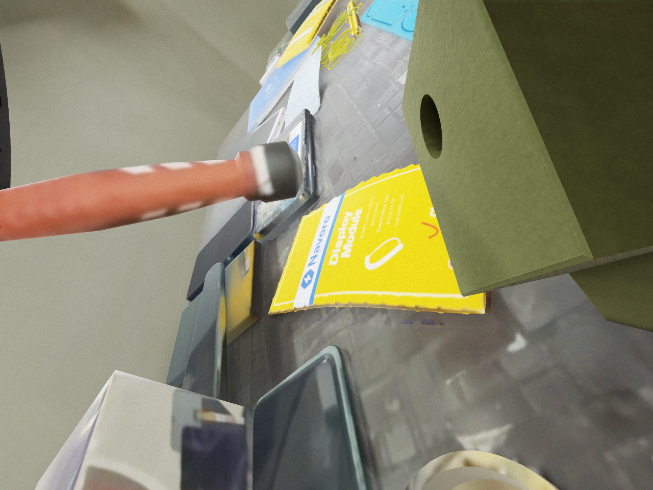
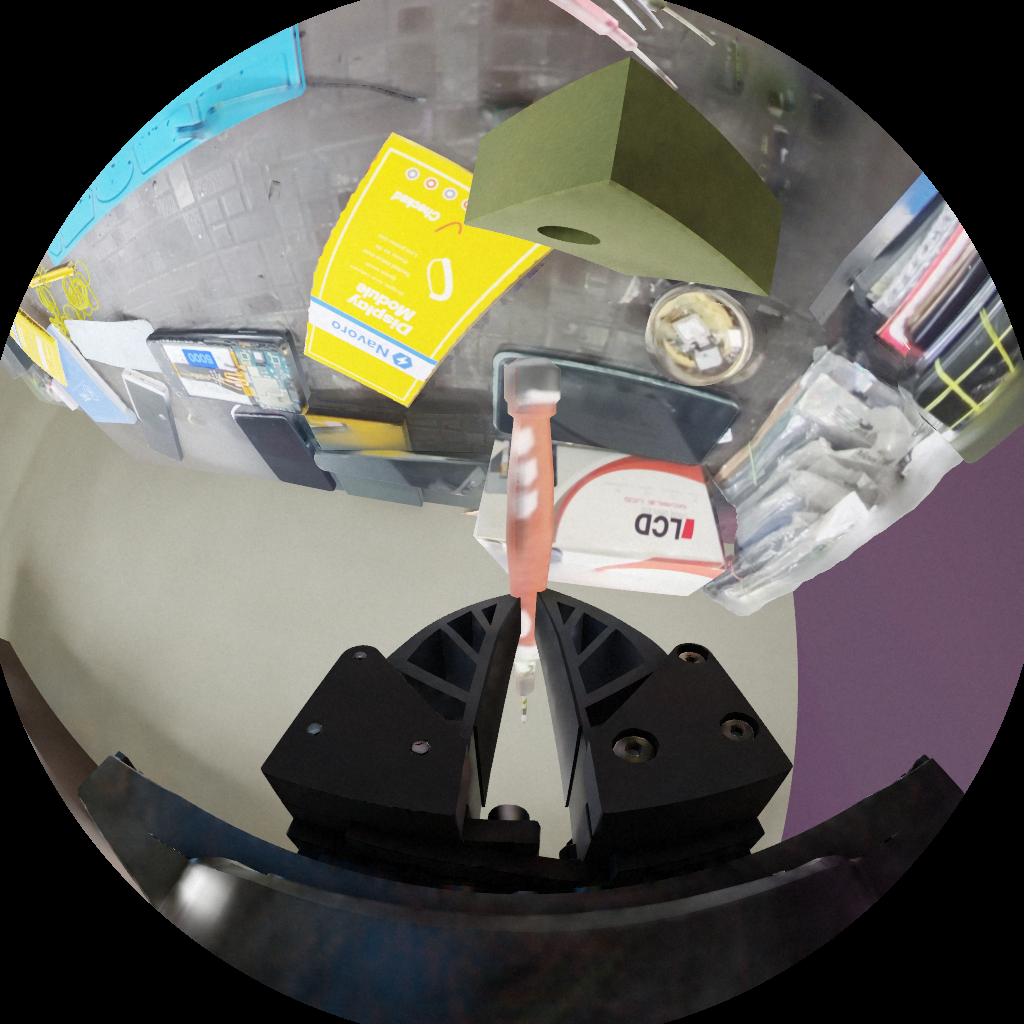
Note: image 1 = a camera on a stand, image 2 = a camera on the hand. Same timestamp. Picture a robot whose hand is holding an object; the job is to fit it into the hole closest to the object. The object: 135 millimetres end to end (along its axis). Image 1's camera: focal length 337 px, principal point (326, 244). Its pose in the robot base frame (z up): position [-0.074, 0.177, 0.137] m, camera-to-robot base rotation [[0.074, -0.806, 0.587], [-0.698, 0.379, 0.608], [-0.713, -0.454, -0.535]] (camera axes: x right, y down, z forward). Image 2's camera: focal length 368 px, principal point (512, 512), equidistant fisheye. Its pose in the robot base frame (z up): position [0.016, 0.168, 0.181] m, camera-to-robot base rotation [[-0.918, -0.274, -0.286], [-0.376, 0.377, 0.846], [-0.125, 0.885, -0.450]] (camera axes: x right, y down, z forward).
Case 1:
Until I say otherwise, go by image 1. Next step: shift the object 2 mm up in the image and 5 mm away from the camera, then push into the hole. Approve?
No. That move goes the wrong way. Swing the object's tail end 5 degrees down in the image and 13 degrees away from the camera, pivoting on its leading end. Move the object 2 mm up in the image and 5 mm toward the camera. Then slide it straight in.
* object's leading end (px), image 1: (299, 168)
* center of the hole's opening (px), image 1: (430, 127)
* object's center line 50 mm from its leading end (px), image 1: (97, 200)
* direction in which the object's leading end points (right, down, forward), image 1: [0.96, -0.20, 0.19]
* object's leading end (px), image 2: (532, 358)
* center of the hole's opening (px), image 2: (569, 235)
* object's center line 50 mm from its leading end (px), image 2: (529, 534)
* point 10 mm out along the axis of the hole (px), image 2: (562, 271)
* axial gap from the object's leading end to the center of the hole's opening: 35 mm
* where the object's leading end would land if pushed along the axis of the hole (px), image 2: (555, 236)
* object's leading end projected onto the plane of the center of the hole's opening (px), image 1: (426, 135)
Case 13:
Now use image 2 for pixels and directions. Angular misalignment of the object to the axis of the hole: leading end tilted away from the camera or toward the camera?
away
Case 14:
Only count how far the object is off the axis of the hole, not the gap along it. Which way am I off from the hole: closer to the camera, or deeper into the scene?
Deeper into the scene.
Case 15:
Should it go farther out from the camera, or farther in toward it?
Farther in toward the camera, 4 mm.
